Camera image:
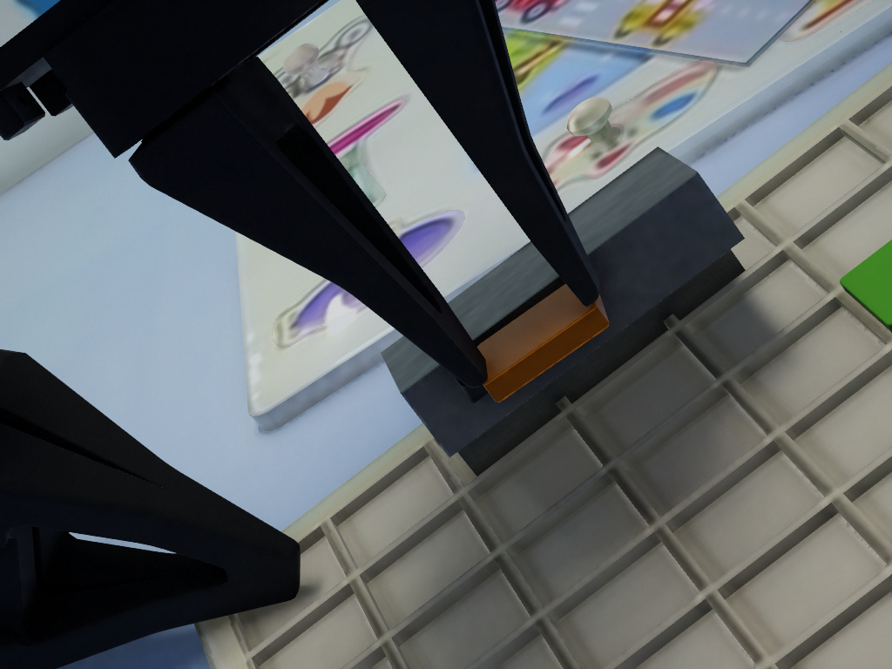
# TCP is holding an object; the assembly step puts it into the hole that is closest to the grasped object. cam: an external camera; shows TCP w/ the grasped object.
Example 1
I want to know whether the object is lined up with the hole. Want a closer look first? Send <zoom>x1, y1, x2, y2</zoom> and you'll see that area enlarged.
<zoom>370, 110, 710, 450</zoom>
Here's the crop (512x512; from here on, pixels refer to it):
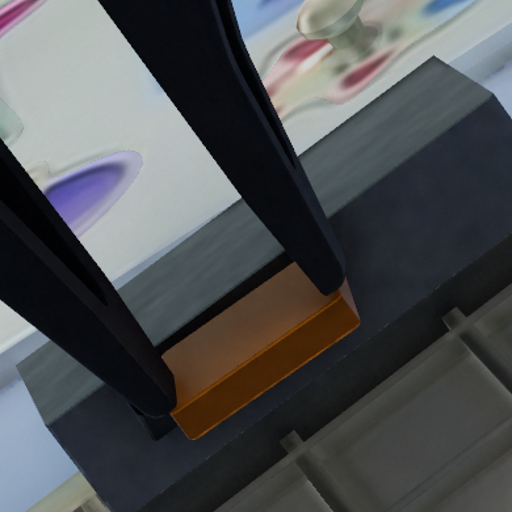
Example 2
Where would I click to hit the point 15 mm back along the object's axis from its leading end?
(259, 344)
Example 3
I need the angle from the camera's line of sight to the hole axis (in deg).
15°
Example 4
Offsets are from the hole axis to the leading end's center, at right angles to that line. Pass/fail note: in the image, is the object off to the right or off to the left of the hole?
Off to the right
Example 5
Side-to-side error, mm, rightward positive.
3 mm
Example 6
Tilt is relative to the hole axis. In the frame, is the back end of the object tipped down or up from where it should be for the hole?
down
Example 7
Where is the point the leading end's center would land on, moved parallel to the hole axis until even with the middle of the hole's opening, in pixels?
(246, 305)
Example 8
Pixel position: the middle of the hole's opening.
(225, 359)
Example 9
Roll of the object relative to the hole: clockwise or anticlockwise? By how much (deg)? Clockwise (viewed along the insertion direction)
0°
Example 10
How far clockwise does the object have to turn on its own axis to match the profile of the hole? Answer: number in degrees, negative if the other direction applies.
0
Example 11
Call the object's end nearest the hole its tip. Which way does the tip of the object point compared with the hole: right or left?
Right
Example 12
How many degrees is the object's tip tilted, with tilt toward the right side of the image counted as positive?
5°
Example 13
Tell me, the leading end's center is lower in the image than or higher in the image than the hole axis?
Higher
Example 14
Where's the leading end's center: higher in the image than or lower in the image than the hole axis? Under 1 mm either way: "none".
Higher
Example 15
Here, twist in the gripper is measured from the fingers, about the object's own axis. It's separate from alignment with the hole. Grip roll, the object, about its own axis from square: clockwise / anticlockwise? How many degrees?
Clockwise, 1°
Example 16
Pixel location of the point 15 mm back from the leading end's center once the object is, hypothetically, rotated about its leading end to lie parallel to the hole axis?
(270, 334)
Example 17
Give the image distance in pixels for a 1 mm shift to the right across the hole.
7.5
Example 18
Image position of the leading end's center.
(251, 311)
